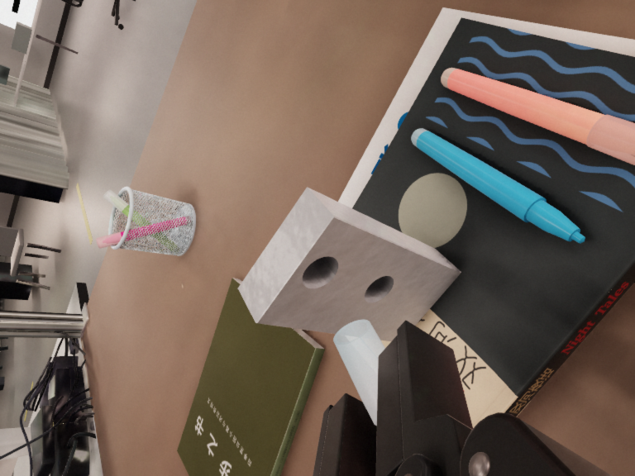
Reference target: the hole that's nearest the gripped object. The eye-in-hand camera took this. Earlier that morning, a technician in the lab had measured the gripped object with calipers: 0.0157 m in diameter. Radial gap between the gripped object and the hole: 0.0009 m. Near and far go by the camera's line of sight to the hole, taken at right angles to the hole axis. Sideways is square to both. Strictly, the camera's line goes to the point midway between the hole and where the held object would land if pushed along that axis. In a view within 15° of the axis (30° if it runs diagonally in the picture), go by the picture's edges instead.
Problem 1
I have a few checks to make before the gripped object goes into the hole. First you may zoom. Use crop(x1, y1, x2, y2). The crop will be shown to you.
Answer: crop(240, 250, 420, 430)
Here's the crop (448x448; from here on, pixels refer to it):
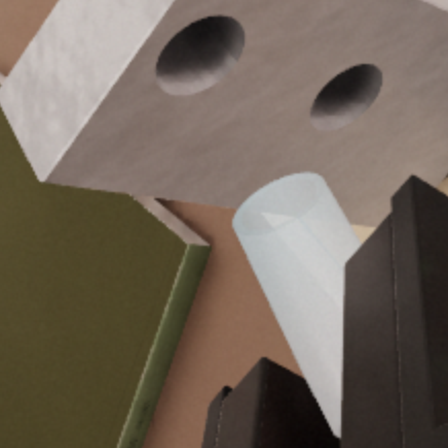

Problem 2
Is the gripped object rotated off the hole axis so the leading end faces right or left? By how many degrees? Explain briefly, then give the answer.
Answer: Leading end at [279, 205]
10 mm back along its center line: [309, 262]
If it were straight, that would be at [316, 256]
The difference has a component of 8.9 px left
At about 7.01 px/mm, that's 8.9 / 7.01 = 1.3 mm
Its back end leans asin(1.3 / 10) = 7° that way, so its leading end points right
So: right, 7 degrees

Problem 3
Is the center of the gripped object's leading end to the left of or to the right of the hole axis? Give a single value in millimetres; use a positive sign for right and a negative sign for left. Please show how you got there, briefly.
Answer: Leading end at [279, 205], hole at [200, 56]
Gap along the axis ≈ 31.7 mm
Pushed straight in, it lands at [181, 69]
Its miss has a component of 23.2 px left
Scale that way ≈ 5.87 px/mm
Offset = 23.2 / 5.87 = 4.0 mm
So: -4.0

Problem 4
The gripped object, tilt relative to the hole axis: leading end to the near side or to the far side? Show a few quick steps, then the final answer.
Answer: If it were straight, the gripped object would be seen about 61° from end-on
It's seen about 65° from end-on
Its back end leans 65 - 61 = 4° to the far side, so its leading end points to the near side
So: near side
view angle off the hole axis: 52 degrees
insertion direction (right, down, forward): [-0.47, -0.57, 0.67]
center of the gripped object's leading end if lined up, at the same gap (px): [300, 189]
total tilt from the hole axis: 8 degrees
